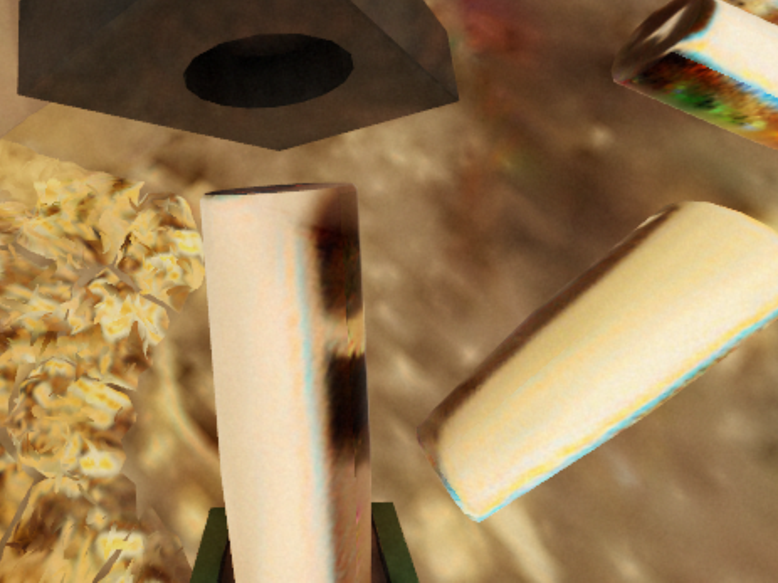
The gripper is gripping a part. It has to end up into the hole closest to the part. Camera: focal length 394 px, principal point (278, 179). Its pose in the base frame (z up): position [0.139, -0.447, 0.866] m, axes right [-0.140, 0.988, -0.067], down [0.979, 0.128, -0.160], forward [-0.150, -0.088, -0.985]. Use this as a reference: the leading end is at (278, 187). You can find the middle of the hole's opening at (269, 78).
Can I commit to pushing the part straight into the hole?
No. Swing the part's rear end 11° toward the viewer, pivoting on its leading end. Then push it straight in.
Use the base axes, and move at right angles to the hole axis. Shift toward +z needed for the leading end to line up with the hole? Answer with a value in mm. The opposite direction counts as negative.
1
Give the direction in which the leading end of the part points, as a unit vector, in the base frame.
[-0.96, -0.19, 0.20]
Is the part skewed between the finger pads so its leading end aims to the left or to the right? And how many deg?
0°
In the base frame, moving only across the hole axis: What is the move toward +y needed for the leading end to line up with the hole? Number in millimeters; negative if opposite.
0
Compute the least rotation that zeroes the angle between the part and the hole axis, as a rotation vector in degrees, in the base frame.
[3, -11, 2]
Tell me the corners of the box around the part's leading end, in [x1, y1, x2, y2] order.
[200, 181, 357, 195]
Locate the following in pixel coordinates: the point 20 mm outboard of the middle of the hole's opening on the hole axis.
(275, 144)
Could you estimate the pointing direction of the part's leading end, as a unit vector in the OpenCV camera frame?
[-0.07, -1.00, -0.03]
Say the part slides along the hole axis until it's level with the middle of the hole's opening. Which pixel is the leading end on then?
(268, 79)
